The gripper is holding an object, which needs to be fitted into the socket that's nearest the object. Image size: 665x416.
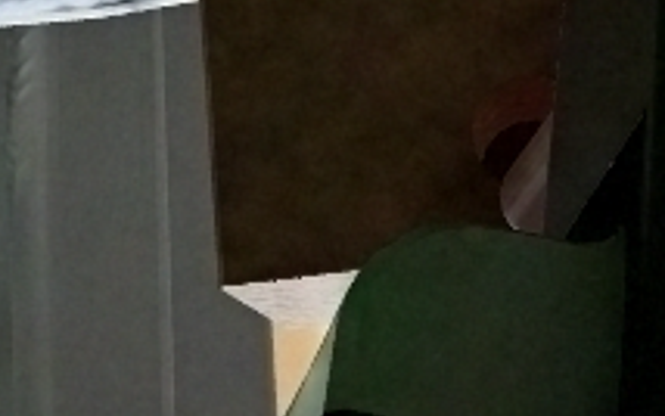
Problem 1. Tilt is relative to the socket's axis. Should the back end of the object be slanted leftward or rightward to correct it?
It should be slanted leftward.
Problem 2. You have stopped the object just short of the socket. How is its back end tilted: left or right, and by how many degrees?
Right, 16°
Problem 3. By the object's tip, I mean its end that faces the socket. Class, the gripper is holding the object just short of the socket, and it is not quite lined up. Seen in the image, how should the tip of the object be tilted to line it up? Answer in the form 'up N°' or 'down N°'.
up 14°
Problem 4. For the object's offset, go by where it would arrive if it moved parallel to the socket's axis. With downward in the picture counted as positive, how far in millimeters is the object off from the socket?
+5.5 mm
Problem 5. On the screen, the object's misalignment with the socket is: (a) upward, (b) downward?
(b) downward
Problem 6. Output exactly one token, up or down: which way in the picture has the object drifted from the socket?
down
